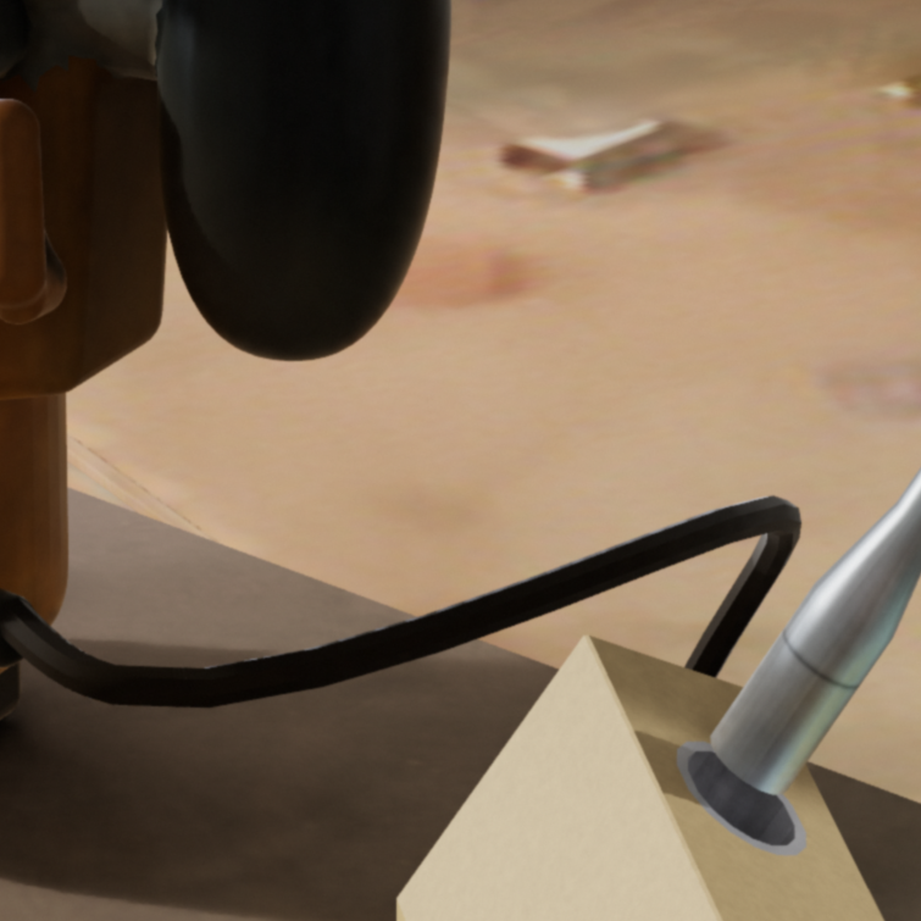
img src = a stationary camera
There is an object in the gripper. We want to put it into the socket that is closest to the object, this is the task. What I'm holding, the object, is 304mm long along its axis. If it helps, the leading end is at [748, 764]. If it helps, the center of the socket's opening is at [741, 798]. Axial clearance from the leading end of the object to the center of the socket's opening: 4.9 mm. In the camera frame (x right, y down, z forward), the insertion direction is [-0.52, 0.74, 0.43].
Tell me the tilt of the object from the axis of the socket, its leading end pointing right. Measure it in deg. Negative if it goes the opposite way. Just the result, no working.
3
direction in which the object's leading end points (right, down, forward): [-0.50, 0.79, 0.37]
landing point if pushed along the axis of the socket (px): [730, 787]
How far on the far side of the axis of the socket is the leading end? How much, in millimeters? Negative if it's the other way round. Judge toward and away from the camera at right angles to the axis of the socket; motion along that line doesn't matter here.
0.6
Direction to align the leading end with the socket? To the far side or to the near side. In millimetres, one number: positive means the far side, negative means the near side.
-0.6
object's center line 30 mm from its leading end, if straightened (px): [857, 615]
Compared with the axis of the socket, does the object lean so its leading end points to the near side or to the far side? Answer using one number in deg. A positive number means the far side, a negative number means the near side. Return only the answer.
-3
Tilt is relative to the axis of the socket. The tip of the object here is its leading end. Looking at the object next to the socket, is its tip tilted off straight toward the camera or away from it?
Its tip is tilted off toward the camera.
